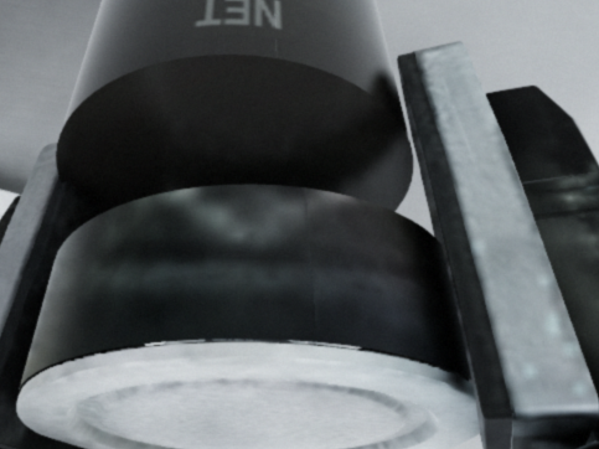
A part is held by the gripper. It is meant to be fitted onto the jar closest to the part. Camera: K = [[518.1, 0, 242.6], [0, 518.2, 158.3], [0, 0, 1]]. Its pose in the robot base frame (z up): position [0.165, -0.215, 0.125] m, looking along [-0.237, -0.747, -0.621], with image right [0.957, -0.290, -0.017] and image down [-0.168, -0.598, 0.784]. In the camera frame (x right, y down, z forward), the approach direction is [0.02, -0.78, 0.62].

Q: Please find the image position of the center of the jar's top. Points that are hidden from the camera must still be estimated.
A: x=234, y=188
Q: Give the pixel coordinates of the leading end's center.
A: x=251, y=297
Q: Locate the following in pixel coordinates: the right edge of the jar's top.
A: x=409, y=192
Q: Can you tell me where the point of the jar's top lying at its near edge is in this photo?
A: x=234, y=52
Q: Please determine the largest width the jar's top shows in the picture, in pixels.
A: 359 px
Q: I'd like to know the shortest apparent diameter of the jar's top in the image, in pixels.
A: 212 px
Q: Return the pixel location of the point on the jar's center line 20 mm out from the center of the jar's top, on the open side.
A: x=229, y=365
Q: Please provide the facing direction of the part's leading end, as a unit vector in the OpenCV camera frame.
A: [0.02, -0.78, 0.63]
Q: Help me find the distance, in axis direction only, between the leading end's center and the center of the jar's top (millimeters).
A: 12 mm
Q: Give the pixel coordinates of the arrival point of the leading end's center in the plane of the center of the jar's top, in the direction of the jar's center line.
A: x=252, y=200
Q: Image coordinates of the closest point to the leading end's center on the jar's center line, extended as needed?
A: x=231, y=287
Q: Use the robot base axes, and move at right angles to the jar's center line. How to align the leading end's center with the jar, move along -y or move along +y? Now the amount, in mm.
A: +y, 3 mm
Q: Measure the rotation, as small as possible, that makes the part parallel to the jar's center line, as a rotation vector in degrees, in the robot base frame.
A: [1, 0, 0]
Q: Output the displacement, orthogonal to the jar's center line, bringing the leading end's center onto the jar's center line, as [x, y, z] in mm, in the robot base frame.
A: [-1.3, 3.0, 0.0]
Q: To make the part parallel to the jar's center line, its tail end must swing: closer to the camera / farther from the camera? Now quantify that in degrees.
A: Farther, 1°
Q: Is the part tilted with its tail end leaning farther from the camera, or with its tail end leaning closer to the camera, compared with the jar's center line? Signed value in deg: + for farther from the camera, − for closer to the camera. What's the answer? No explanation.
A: -1
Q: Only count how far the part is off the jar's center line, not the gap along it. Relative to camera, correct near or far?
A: Near
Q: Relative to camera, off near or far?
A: Far
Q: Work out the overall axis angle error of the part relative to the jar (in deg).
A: 1°
